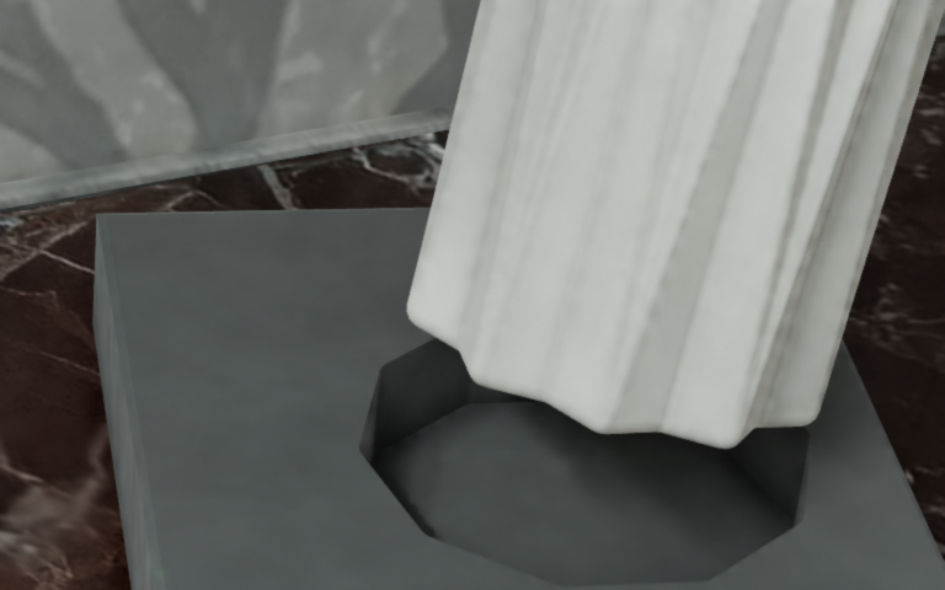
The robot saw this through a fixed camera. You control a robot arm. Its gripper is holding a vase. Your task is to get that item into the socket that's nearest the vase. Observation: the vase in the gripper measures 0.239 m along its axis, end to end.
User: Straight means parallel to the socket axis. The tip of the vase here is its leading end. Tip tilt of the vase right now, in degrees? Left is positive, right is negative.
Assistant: +6.7°
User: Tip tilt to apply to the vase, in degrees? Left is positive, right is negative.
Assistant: -6.7°
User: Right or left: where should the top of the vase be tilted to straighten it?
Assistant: left
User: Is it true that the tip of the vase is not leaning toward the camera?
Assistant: No
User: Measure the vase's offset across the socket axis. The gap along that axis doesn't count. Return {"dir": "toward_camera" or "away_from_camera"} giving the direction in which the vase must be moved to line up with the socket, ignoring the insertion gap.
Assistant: {"dir": "toward_camera"}
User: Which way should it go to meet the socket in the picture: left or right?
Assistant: Left
